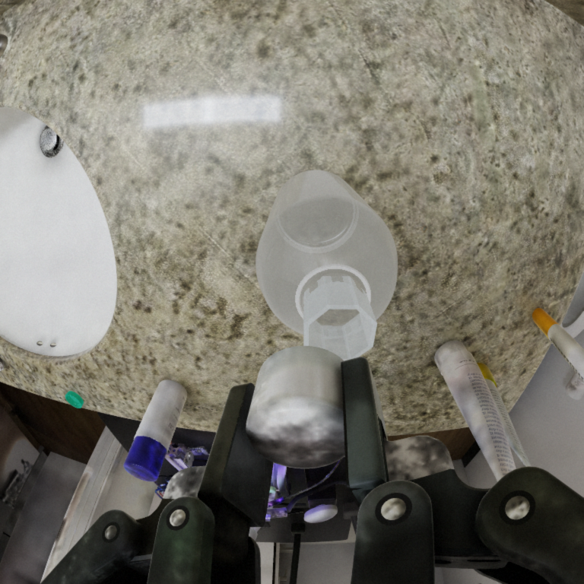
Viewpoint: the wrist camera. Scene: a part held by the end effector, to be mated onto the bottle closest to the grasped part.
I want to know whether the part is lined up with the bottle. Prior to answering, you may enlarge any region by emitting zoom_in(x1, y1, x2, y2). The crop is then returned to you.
zoom_in(180, 260, 430, 510)
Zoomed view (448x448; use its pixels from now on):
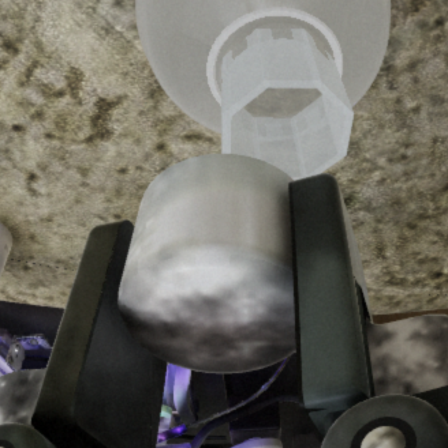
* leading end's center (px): [224, 222]
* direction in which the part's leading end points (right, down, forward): [0.07, -0.43, 0.90]
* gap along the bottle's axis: 8.6 mm
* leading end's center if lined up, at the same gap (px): [293, 170]
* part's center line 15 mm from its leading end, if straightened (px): [226, 294]
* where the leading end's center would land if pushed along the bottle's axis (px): [223, 187]

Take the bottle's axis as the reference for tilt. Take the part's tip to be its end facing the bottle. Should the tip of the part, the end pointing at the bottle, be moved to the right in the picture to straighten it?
No

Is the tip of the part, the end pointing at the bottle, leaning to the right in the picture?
Yes

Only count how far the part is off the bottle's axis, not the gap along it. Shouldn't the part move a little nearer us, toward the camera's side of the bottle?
Yes

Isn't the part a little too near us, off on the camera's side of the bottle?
No

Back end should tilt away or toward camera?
away

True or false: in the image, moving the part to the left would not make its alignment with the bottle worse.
False
